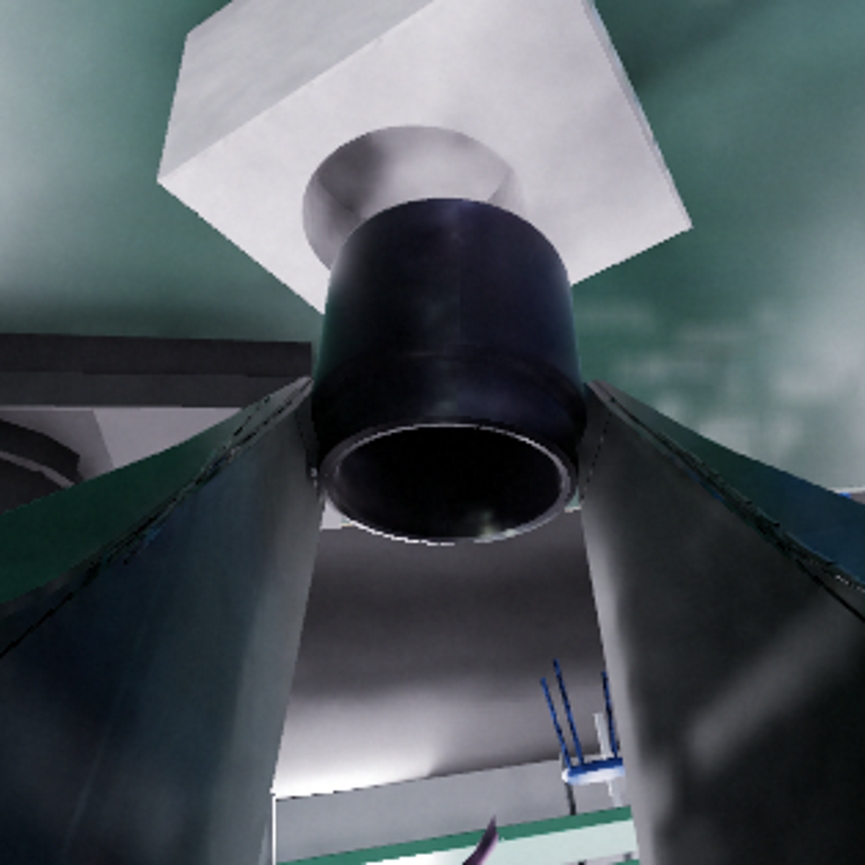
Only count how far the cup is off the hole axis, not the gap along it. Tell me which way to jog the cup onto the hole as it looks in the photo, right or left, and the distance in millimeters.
Left, 4.1 millimeters
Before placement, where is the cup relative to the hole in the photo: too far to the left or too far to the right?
It's too far to the right.
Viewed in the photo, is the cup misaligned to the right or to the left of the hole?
Right
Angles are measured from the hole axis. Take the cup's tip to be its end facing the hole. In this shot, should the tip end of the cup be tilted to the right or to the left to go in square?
It should be tilted to the left.
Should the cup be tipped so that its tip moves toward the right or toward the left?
Its tip should move toward the left.
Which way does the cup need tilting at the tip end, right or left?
Left
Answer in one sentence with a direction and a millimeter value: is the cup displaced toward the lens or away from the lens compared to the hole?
It is displaced 3.2 mm toward the lens.
